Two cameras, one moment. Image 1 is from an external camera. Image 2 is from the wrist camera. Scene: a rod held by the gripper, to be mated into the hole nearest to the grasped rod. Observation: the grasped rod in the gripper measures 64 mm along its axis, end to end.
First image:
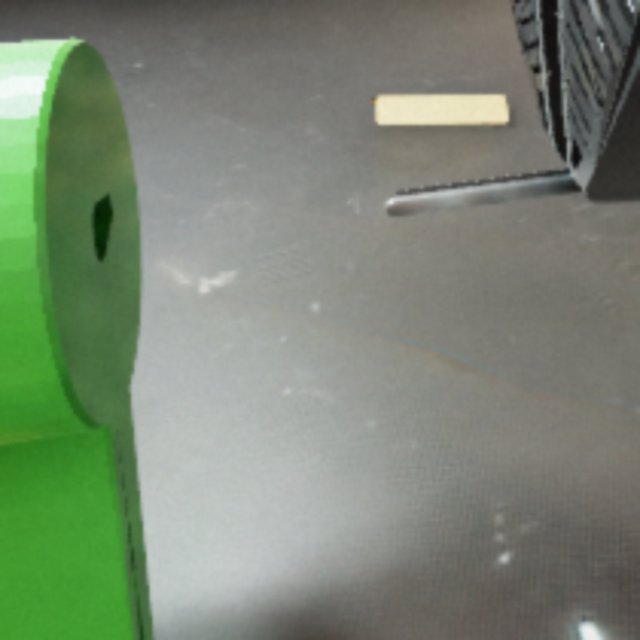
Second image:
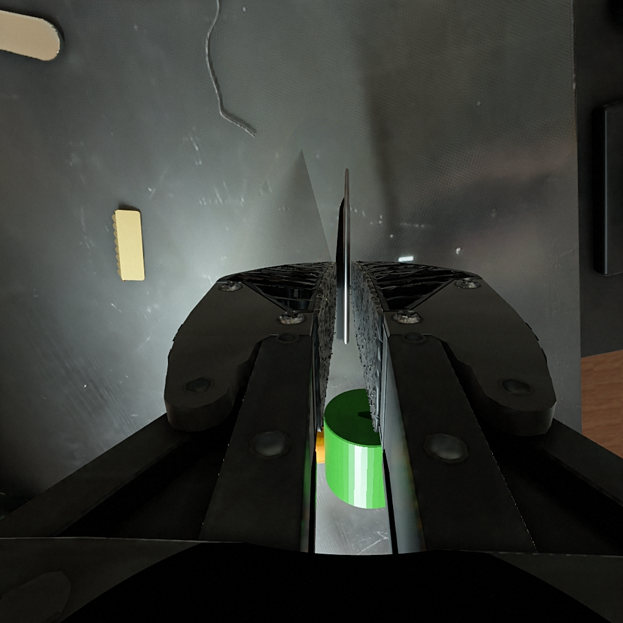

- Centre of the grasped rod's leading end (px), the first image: (385, 204)
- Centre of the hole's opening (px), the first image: (103, 227)
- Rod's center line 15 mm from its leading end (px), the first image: (509, 188)
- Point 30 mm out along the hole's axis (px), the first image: (416, 195)
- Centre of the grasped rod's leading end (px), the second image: (342, 342)
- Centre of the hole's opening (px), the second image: (368, 414)
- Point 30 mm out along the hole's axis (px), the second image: (370, 348)
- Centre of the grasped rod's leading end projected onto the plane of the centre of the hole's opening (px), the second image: (343, 402)
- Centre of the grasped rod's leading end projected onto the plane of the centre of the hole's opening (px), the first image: (131, 231)
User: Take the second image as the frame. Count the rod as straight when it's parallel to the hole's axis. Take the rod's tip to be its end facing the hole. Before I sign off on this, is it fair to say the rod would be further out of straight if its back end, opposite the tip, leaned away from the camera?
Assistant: No
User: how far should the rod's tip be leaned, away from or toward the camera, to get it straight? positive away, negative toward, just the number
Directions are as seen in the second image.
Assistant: -2°
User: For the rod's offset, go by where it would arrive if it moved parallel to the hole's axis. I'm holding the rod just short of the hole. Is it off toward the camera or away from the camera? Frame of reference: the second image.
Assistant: It's off away from the camera.
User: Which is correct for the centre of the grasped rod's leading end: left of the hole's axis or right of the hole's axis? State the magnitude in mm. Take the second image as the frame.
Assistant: 10.2 mm left
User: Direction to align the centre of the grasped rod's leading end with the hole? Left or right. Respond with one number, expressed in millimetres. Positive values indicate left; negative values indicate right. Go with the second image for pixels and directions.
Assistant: -10.2
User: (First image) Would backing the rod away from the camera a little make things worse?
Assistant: Yes
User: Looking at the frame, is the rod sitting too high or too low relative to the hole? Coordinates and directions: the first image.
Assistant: Too low
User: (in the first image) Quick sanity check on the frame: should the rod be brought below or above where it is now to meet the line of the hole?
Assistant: Above
